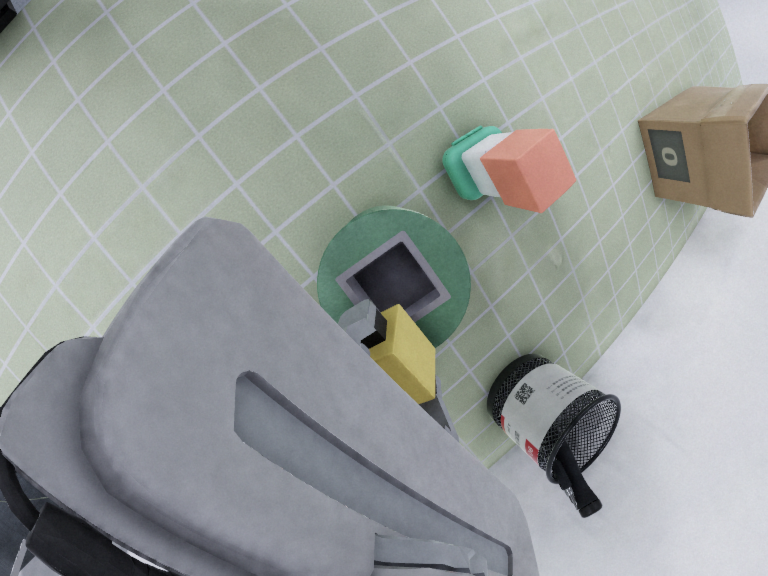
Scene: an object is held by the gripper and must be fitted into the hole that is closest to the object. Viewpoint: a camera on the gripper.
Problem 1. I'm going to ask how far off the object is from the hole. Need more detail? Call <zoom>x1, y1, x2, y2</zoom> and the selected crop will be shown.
<zoom>240, 150, 540, 450</zoom>
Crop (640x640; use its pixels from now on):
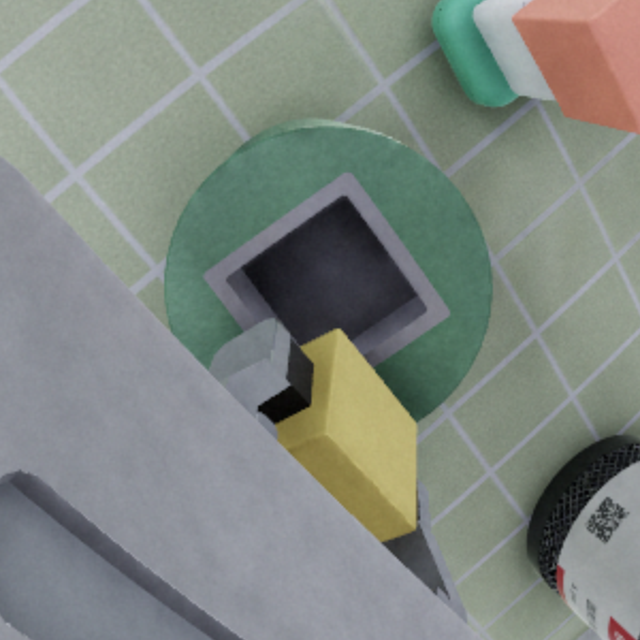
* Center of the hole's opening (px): [326, 294]
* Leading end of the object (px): [318, 404]
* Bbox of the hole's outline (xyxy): [224, 192, 429, 391]
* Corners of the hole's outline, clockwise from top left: [224, 278], [345, 192], [429, 311], [309, 391]
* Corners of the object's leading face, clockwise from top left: [219, 383], [339, 324], [418, 423], [301, 470]
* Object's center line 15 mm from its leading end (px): [311, 448]
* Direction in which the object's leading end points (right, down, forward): [0.13, -0.56, 0.82]
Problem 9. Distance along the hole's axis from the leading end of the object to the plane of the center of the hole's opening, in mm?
Unclear from nearly end-on: probably 0 to 18 mm. A side view would settle it.
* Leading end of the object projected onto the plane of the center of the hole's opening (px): [320, 391]
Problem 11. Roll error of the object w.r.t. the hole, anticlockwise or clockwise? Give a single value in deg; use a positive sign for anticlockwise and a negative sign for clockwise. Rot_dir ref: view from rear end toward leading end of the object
-2.5
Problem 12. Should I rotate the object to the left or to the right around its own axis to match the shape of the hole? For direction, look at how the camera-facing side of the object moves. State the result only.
Left
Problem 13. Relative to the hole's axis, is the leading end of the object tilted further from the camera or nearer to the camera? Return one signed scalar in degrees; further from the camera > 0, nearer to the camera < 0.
-21.2
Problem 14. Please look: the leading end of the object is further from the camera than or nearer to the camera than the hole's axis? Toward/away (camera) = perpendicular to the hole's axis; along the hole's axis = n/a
Further
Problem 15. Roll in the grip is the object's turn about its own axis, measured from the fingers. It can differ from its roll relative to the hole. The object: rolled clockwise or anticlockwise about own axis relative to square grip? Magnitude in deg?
0.9 degrees clockwise
